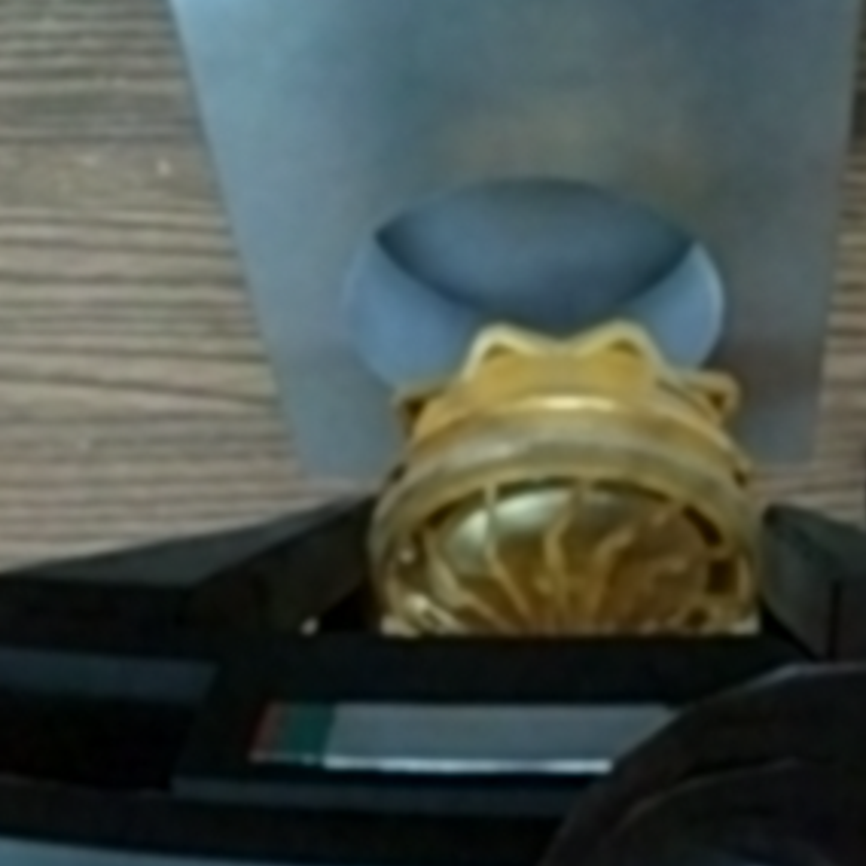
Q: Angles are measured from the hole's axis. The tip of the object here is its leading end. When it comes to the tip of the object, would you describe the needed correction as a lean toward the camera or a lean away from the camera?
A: Toward
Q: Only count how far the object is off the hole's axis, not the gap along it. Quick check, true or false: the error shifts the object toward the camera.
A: False
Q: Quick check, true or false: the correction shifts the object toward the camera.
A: True
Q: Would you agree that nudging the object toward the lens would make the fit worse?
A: No
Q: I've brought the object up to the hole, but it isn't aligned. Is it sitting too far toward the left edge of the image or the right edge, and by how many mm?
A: The right edge, 5.4 mm
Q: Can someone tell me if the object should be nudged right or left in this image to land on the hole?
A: It should be nudged left.
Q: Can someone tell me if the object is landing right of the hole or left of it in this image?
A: It's landing right of it.
